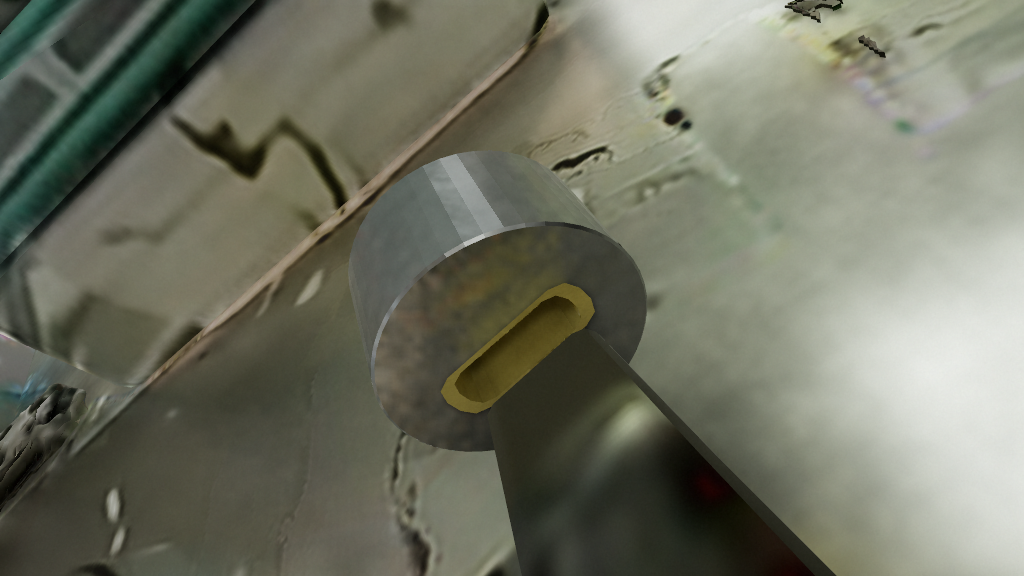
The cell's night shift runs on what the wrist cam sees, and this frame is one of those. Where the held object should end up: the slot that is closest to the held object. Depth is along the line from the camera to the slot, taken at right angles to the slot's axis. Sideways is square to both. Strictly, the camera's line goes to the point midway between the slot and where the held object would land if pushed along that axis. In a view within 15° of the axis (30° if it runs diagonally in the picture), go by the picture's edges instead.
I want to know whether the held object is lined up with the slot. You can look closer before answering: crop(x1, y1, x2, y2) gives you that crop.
crop(350, 46, 880, 576)
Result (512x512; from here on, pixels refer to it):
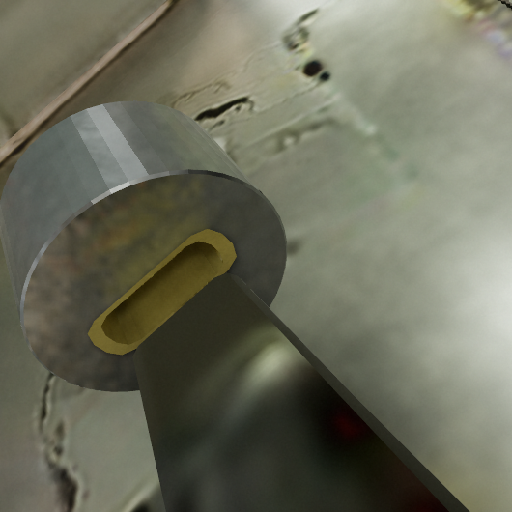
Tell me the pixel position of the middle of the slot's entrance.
(162, 294)
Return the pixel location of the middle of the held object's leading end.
(191, 325)
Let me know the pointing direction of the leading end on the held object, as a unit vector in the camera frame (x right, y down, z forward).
[-0.26, -0.45, 0.85]
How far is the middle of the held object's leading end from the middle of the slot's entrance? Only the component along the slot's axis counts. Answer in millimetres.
15.0 mm
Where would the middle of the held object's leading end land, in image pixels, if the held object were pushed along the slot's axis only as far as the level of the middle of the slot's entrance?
(166, 279)
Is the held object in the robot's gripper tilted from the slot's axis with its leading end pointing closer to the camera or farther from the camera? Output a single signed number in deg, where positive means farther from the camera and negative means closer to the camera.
+9
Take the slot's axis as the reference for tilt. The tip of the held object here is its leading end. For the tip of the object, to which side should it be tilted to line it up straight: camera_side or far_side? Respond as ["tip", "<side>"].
["tip", "camera_side"]
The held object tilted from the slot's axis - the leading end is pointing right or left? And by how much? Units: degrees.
Right, 1 degree
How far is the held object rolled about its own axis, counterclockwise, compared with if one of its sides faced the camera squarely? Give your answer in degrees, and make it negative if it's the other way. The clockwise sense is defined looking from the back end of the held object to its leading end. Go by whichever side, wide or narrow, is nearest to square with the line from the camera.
+18
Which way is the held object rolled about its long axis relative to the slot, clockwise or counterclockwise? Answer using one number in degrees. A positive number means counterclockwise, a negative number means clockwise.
0
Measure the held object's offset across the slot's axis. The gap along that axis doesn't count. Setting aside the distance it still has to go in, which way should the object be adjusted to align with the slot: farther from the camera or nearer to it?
Farther
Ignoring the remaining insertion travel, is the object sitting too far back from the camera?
No.
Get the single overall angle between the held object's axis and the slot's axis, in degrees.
9 degrees
